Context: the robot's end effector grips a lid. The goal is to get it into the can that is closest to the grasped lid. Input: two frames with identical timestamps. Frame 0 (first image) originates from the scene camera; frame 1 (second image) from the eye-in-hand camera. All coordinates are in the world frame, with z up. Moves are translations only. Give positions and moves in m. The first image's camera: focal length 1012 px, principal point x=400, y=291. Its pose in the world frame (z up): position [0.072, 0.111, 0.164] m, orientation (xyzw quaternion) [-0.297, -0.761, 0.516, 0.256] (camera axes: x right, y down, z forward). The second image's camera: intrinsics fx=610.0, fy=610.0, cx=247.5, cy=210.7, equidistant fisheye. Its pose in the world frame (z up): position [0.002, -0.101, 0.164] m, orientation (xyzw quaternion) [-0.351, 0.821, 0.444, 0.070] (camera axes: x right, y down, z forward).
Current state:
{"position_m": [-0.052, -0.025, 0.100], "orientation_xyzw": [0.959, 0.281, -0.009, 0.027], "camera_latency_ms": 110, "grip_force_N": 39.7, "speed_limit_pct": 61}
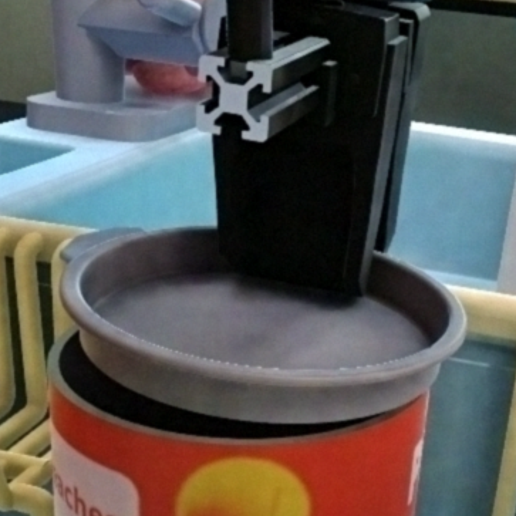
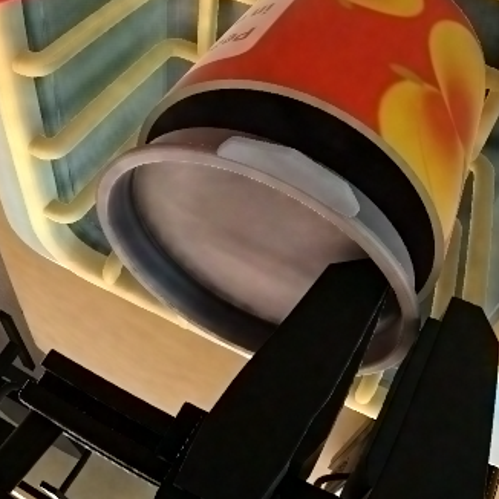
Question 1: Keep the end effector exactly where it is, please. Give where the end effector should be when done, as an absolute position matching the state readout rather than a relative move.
[-0.052, -0.025, 0.100]
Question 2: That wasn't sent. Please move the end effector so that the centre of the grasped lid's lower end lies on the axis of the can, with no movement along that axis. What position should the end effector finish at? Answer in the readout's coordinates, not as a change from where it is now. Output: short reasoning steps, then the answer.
Now at [-0.052, -0.025, 0.100]
Move by [0.001, -0.004, 0.000]
x: -0.052 + 0.001 = -0.051
y: -0.025 - 0.004 = -0.029
z: 0.100 + 0.000 = 0.100
Final answer: [-0.051, -0.029, 0.100]
